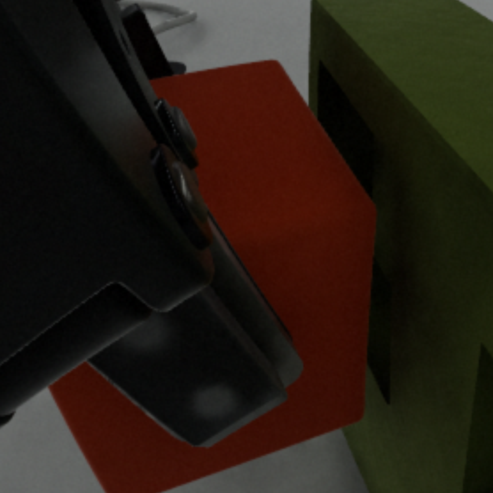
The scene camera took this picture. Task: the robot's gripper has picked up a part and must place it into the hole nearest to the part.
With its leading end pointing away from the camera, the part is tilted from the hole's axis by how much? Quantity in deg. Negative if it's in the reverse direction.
5

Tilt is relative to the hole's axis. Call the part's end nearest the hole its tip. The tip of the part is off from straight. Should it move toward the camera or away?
toward

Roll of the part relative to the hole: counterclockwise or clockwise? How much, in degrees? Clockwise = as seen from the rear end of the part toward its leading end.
Clockwise, 7°

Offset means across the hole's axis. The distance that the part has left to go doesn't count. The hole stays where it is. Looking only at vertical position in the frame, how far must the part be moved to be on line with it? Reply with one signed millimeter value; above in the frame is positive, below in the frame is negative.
+1.2 mm

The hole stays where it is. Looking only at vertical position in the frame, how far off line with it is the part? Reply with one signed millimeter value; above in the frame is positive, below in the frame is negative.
-1.2 mm

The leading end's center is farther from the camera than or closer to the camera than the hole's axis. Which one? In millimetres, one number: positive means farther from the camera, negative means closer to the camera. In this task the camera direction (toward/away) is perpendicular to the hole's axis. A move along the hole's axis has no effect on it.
-6.2

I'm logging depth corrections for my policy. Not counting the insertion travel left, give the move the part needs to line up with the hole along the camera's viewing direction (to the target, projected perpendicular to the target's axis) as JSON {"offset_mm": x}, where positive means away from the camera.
{"offset_mm": 6.2}
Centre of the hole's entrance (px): (348, 225)
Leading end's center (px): (317, 237)
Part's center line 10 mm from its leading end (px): (265, 250)
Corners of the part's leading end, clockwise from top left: (279, 55), (382, 206), (367, 422), (280, 255)
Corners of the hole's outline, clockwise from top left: (318, 57), (397, 166), (389, 409), (320, 260)
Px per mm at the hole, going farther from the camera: 1.2
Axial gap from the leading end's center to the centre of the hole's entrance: 7.5 mm
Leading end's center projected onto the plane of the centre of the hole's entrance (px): (356, 230)
